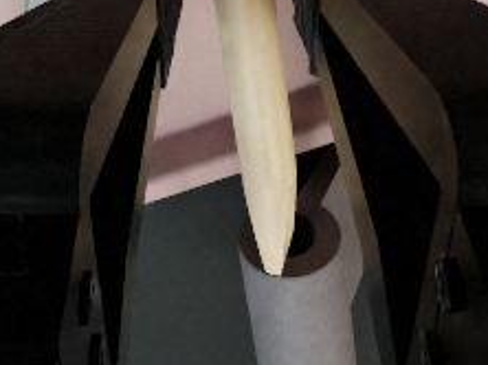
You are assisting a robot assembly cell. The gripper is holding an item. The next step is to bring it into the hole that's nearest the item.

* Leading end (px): (280, 251)
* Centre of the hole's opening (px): (288, 234)
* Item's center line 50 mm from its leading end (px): (255, 73)
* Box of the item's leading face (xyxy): [265, 227, 294, 277]
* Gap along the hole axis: 3.7 mm
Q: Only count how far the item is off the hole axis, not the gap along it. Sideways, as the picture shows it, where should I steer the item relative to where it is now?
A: Further right
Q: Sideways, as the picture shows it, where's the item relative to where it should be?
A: Too far left
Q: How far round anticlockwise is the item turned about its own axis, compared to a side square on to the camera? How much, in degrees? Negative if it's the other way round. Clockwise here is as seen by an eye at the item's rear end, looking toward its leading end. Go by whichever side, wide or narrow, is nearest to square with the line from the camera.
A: -21
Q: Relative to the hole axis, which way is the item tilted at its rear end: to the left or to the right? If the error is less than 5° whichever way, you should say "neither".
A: neither
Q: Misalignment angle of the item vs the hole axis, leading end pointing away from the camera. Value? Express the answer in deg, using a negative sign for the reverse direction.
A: 3
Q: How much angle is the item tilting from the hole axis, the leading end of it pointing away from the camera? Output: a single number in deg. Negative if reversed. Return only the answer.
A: 3
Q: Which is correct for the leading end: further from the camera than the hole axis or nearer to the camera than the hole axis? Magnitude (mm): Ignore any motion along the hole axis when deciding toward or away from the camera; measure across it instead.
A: Nearer, 8.4 mm
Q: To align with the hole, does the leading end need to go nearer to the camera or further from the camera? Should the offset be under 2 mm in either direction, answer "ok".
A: Further
